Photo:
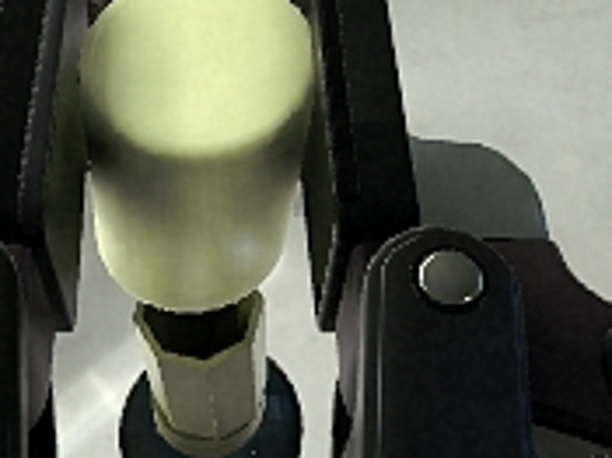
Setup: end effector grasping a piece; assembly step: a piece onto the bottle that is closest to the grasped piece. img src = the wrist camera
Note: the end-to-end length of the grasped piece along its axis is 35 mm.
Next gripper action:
Tilt the piece's top 4° left and 2° farther from the camera, pivoting on its bottom. Shift the piece 2.7 mm farther from the camera. Then push it straight on.
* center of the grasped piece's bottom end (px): (192, 228)
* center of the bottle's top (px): (199, 308)
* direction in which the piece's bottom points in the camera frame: [-0.02, 0.52, 0.85]
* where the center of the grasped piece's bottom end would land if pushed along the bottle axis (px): (205, 323)
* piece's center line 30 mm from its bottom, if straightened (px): (171, 80)
